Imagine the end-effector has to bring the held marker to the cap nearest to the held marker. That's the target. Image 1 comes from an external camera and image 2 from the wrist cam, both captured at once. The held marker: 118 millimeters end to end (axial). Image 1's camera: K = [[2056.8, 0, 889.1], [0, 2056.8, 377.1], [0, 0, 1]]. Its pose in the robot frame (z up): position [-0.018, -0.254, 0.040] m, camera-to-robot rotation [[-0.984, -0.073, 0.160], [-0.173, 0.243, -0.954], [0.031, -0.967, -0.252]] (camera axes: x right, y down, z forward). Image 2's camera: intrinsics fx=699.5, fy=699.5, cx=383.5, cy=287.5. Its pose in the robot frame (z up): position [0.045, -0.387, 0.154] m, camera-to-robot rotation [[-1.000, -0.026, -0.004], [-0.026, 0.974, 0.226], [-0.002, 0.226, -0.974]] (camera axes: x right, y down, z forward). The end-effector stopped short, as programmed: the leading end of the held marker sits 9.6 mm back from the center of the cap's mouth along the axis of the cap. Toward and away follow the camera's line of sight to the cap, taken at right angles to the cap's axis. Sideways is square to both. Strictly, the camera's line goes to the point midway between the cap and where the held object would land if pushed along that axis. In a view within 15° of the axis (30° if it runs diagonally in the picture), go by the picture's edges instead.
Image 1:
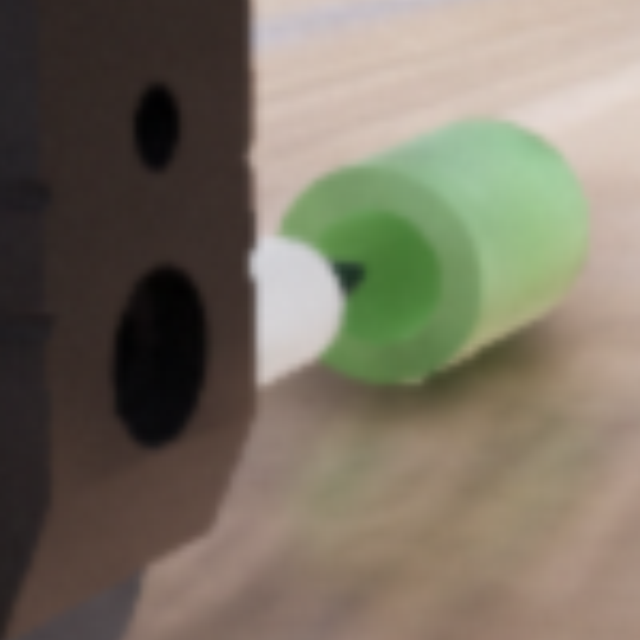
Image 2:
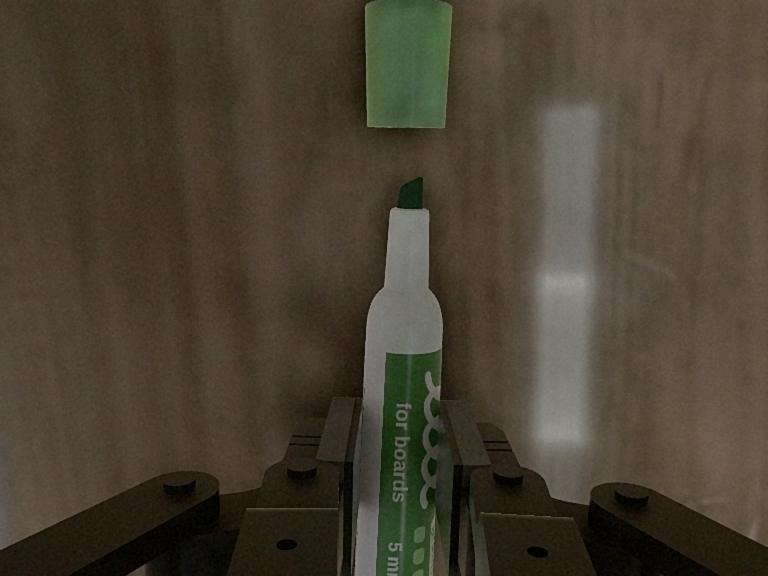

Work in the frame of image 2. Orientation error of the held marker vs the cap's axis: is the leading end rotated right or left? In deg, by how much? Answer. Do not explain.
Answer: right, 1°

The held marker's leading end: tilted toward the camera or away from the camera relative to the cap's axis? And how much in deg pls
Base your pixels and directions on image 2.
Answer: away, 2°

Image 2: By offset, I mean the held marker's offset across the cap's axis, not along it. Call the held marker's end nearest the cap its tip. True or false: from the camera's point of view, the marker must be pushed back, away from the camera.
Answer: True

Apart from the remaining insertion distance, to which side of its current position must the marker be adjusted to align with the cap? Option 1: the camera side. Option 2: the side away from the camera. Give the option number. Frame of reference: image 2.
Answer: 2

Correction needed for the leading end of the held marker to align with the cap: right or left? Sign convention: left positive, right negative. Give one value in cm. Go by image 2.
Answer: 0.21

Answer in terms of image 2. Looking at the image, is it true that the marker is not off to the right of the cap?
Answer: No
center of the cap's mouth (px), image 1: (375, 276)
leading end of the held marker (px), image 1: (345, 278)
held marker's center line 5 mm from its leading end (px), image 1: (310, 290)
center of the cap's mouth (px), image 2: (406, 127)
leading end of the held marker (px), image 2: (415, 176)
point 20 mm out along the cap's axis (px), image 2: (403, 225)
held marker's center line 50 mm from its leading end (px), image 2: (404, 411)
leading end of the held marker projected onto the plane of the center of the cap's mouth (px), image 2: (416, 127)
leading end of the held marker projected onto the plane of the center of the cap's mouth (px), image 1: (402, 251)
